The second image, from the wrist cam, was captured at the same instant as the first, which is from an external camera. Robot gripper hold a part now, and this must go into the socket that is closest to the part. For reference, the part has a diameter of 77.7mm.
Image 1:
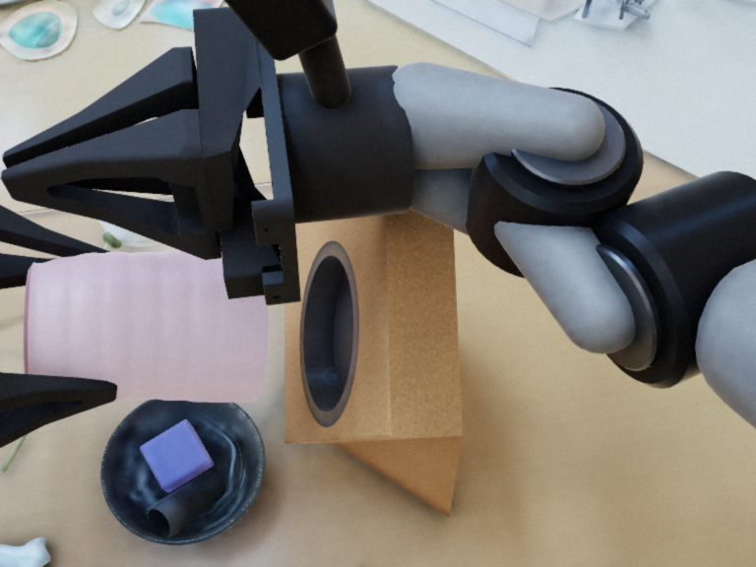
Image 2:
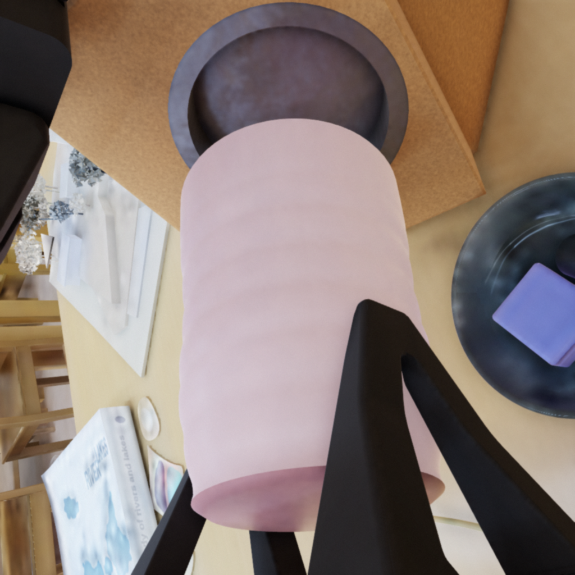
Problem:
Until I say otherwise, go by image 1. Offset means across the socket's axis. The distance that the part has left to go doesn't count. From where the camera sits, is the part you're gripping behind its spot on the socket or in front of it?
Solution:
Behind
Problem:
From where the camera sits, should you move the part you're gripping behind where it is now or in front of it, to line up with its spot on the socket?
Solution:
In front
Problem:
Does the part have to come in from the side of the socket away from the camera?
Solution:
Yes
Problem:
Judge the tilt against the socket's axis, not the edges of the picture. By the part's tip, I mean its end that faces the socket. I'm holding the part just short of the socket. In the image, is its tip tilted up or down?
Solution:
Up
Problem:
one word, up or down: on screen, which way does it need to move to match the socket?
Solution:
down
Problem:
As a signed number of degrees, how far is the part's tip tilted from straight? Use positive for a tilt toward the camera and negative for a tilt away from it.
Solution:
+3°
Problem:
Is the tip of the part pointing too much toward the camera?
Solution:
Yes
